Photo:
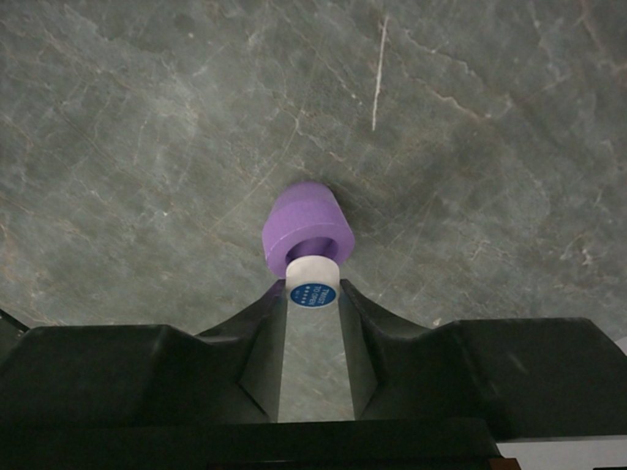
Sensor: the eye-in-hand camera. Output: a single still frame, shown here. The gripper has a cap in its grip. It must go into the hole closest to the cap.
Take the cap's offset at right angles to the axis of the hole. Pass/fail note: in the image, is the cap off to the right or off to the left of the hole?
Off to the left

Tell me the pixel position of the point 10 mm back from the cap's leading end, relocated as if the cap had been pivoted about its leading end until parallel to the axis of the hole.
[317, 286]

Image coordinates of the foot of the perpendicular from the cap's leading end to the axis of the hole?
[316, 267]

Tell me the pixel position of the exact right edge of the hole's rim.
[338, 246]

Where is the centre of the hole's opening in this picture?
[312, 255]

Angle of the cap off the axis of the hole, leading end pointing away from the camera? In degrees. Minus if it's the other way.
+7

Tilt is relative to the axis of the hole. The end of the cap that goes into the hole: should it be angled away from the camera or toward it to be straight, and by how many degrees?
Toward the camera, 7°

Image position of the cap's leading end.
[312, 272]

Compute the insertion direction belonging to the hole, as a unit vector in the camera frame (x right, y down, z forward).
[-0.27, -0.74, 0.61]

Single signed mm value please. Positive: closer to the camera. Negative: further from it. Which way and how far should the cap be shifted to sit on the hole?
4

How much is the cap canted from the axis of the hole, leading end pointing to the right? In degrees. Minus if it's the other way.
+14

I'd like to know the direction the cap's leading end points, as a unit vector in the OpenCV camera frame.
[-0.02, -0.72, 0.69]

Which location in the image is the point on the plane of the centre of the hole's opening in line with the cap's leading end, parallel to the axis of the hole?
[308, 260]

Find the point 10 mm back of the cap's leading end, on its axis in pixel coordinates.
[313, 286]

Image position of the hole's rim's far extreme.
[316, 268]
